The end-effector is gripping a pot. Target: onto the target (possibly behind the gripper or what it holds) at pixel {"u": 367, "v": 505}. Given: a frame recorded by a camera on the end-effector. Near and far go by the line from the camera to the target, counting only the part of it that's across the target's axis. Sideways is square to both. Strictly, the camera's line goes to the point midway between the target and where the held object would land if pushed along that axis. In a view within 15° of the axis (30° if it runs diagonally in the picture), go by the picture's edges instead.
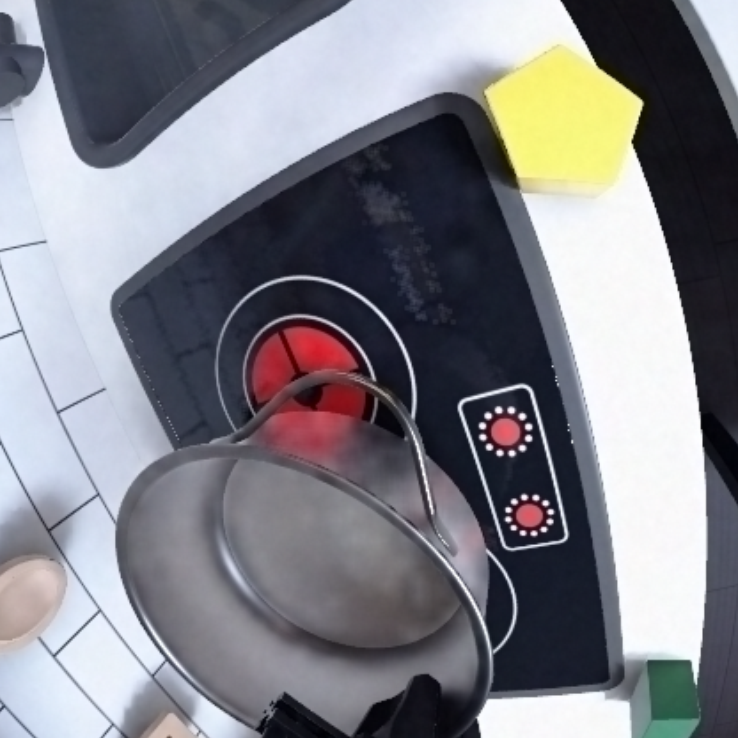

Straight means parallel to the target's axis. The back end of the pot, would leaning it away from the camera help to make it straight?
Yes

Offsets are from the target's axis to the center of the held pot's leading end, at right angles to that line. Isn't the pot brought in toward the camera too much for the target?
Yes
